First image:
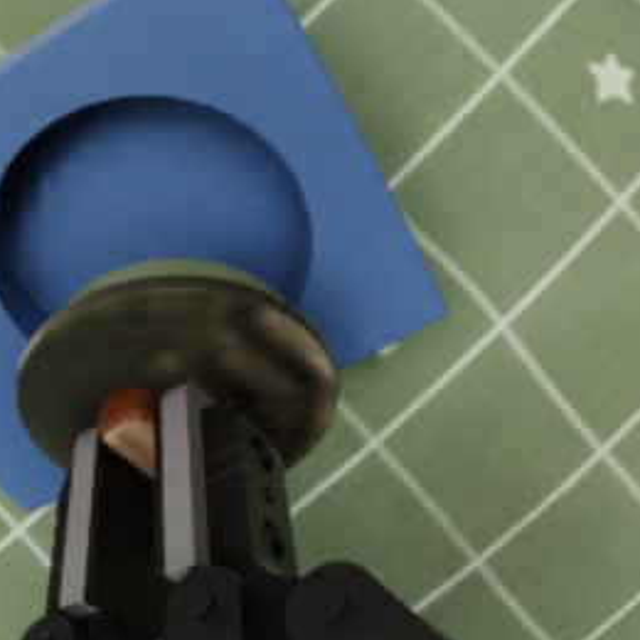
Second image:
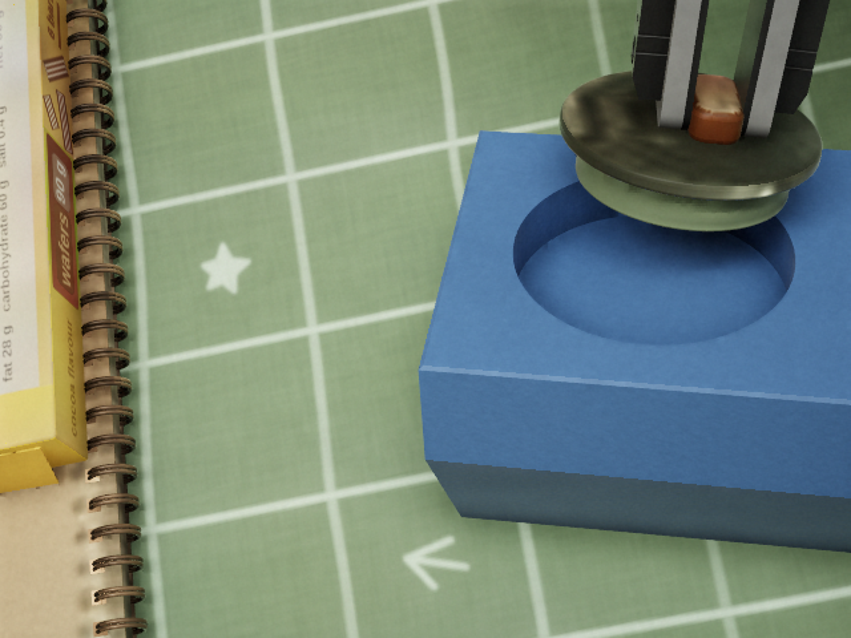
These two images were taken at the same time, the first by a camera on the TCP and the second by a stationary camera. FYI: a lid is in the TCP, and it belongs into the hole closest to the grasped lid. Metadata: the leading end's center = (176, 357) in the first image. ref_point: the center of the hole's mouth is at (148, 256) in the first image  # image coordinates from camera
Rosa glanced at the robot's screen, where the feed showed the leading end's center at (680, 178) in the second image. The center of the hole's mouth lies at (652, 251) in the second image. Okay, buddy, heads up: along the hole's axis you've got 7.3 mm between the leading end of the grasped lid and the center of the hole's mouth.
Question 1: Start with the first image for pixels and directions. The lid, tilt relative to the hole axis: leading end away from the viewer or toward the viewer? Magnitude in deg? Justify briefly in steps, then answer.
Leading end at (176, 357)
10 mm back along its center line: (177, 395)
If it were straight, that would be at (177, 388)
The difference has a component of 7.5 px away from the viewer
At about 4.27 px/mm, that's 7.5 / 4.27 = 1.8 mm
Its tail end leans asin(1.8 / 10) = 10° that way, so its leading end points toward the viewer
Final answer: 10 degrees toward

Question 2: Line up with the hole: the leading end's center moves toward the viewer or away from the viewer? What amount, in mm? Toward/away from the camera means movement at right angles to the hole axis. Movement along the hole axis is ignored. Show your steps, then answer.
The first image: leading end at (176, 357), hole at (148, 256)
The second image: leading end at (680, 178), hole at (652, 251)
Let g be the gap along the axis, d the offset away from the first image's camera, and s the offset to the right in the first image
s ≈ 5.6 mm
In the first image it looks 19.3 mm out along the axis: 0.46 g + 0.89 d - 0.04 s = 19.3
In the second image it looks 17.1 mm out along the axis: 0.78 g + 0.52 d + 0.35 s = 17.1
Solving: g = 7.3 mm, d = 18.2 mm
Final answer: 18.2 mm toward

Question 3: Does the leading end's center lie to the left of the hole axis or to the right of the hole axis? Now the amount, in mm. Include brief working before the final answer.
Leading end at (176, 357), hole at (148, 256)
Gap along the axis ≈ 7.3 mm
Pushed straight in, it lands at (176, 336)
Its miss has a component of 28.6 px to the right
Scale that way ≈ 5.09 px/mm
Offset = 28.6 / 5.09 = 5.6 mm
Final answer: 5.6 mm right
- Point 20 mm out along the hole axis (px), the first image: (146, 311)
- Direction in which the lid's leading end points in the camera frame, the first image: [0.02, -0.63, 0.78]
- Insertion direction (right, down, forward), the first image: [0.02, -0.48, 0.88]
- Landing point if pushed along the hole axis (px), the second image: (678, 204)
